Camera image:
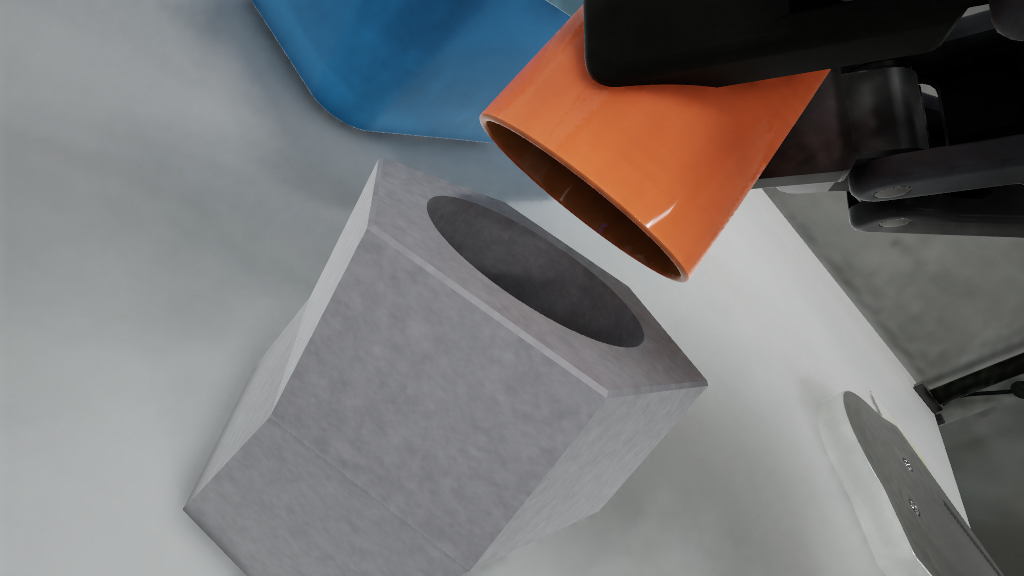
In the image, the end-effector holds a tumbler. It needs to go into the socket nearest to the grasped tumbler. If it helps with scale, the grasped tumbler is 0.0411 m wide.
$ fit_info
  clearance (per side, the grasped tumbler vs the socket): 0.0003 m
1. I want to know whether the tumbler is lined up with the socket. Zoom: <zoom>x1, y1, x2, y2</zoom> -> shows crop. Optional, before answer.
<zoom>360, 0, 770, 410</zoom>
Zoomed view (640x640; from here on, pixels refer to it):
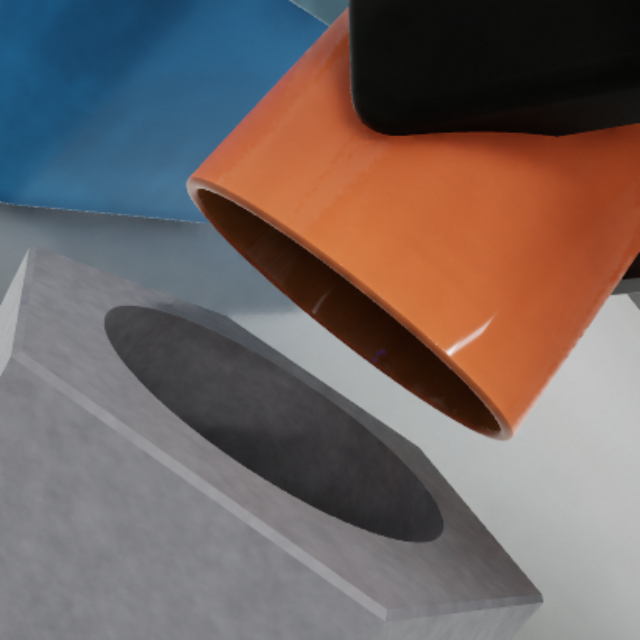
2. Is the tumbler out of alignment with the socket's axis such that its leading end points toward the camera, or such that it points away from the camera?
Toward
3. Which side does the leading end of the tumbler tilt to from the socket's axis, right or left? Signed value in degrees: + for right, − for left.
-5
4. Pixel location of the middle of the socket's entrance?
(279, 413)
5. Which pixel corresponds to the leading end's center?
(342, 317)
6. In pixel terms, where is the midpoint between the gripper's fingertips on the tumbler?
(386, 141)
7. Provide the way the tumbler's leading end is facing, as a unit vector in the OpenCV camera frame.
[-0.62, 0.78, 0.09]
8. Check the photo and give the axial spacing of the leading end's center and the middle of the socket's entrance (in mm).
12.1
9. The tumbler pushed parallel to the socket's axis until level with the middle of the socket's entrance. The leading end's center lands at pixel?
(279, 413)
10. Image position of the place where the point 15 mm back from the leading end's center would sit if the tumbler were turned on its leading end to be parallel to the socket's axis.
(429, 186)
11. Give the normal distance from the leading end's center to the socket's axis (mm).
0.1
